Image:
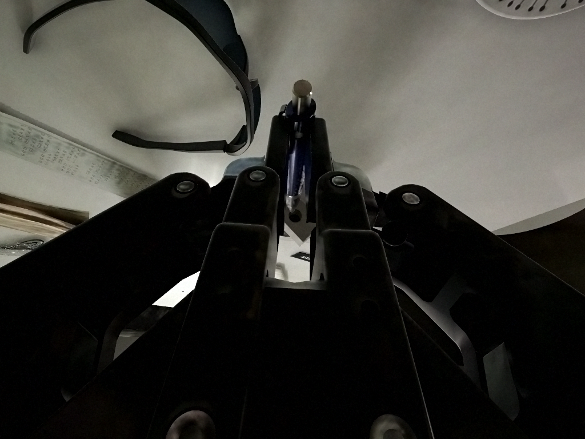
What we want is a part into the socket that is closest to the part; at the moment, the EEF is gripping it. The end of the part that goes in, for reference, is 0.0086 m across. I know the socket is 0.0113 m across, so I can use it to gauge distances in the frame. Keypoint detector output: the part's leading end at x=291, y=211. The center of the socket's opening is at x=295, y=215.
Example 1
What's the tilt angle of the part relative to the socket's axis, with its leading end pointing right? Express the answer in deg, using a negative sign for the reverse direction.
1
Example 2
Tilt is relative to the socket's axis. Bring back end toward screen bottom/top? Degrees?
Toward screen bottom, 3°
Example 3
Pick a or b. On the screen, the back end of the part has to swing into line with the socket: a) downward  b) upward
a
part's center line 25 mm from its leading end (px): x=292, y=202
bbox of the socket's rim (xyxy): [288, 209, 301, 222]
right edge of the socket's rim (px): x=301, y=215
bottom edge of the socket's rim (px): x=295, y=222
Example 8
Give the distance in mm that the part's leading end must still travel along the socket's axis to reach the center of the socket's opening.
Unclear from nearly end-on: roughly 5 to 31 mm. A look from the side would settle it.
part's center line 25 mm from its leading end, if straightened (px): x=292, y=204
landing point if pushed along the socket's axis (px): x=290, y=215
